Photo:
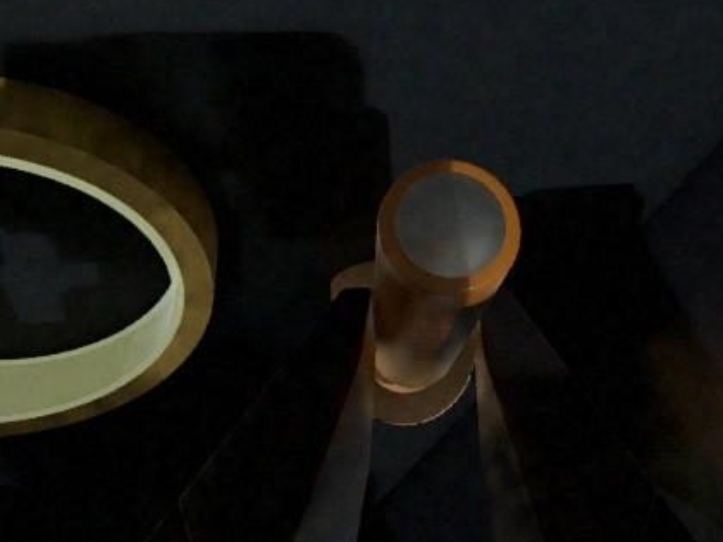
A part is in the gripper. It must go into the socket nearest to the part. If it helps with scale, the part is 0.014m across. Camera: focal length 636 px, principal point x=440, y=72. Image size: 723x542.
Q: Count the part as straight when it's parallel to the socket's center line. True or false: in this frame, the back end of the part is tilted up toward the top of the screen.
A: True
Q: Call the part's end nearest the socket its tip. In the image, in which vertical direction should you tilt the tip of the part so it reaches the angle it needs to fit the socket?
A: Up
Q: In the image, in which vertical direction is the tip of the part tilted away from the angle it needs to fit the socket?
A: Down
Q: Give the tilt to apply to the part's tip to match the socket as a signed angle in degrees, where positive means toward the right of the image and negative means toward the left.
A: -2°
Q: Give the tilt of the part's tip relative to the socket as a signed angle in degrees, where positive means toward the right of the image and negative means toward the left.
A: +2°
